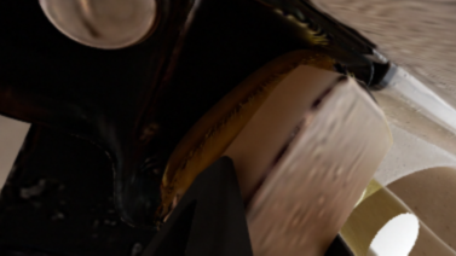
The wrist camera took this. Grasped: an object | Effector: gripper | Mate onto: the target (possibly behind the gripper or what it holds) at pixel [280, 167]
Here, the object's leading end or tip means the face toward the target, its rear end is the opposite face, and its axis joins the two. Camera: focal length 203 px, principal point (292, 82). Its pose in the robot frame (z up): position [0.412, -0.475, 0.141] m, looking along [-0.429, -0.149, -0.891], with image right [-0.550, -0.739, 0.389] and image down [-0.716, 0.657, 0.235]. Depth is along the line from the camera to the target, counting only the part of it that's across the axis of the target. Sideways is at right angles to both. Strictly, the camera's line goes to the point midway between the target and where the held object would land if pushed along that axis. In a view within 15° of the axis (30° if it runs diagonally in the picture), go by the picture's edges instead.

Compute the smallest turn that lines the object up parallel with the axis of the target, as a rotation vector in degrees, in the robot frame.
[-5, -1, 0]

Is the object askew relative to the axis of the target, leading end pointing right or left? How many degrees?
Left, 4 deg

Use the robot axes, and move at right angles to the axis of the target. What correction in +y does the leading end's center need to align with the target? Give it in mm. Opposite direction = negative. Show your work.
Move right ≈ -0.1 mm, along [-0.24, -0.97, 0.00]
Move away from the camera ≈ 8.7 mm, along [-0.97, 0.24, 0.00]
y: -0.1 × -0.97 + 8.7 × 0.24 = 2.2 mm
Answer: 2.2

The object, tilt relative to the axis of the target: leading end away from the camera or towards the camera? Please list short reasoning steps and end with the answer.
Leading end at (277, 161)
30 mm back along its center line: (312, 210)
If it were straight, that would be at (307, 216)
The difference has a component of 2.2 px towards the camera
At about 2.18 px/mm, that's 2.2 / 2.18 = 1.0 mm
Its rear end leans asin(1.0 / 30) = 2° that way, so its leading end points away from the camera
Answer: Away

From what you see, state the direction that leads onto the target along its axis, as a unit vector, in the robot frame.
[0.00, 0.00, -1.00]

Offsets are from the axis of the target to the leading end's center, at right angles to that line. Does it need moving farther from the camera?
Yes.

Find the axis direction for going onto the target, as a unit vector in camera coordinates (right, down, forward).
[-0.39, -0.23, 0.89]

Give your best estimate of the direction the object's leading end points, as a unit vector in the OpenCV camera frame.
[-0.44, -0.17, 0.88]

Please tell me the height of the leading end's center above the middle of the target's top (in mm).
5.7 mm

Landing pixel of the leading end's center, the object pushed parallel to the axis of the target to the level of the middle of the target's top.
(273, 154)
